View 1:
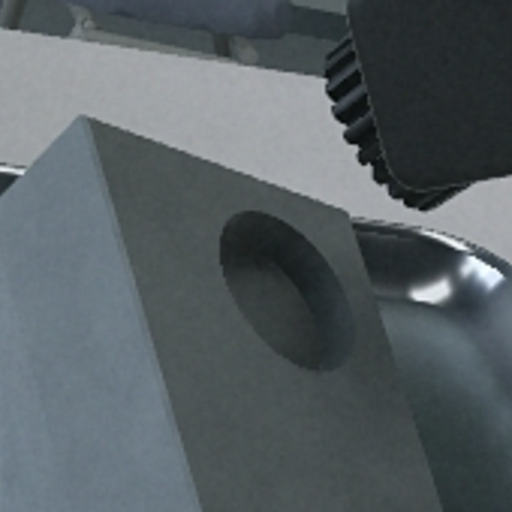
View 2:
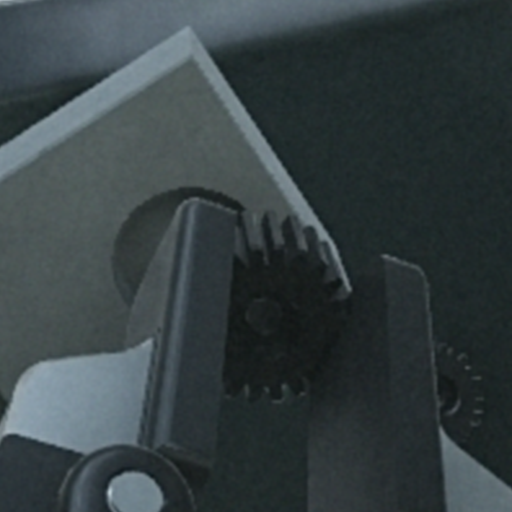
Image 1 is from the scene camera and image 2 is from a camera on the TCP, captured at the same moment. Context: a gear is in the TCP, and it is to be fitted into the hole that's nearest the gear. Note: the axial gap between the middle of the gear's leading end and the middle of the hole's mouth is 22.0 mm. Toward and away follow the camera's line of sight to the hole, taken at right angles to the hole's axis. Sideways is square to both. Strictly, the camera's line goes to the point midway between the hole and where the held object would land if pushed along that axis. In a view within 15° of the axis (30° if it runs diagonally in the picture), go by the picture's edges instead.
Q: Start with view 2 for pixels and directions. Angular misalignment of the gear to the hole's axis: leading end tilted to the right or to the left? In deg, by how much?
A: 1° left
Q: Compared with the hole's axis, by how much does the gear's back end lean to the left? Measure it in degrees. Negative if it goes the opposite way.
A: -1
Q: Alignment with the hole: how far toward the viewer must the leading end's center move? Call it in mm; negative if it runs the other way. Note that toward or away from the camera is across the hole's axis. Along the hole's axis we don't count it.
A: -4.9
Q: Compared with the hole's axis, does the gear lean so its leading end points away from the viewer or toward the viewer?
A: toward
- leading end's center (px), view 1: x=383, y=132
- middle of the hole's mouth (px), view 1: x=291, y=291
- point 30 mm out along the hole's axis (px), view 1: x=457, y=172
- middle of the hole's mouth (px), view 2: x=190, y=262
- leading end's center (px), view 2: x=258, y=284
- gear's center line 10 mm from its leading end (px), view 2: x=265, y=320
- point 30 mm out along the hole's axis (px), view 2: x=194, y=354
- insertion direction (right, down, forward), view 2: [-0.07, -0.26, 0.96]
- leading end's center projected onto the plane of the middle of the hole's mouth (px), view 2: x=247, y=225
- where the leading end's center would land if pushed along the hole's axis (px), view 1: x=269, y=222
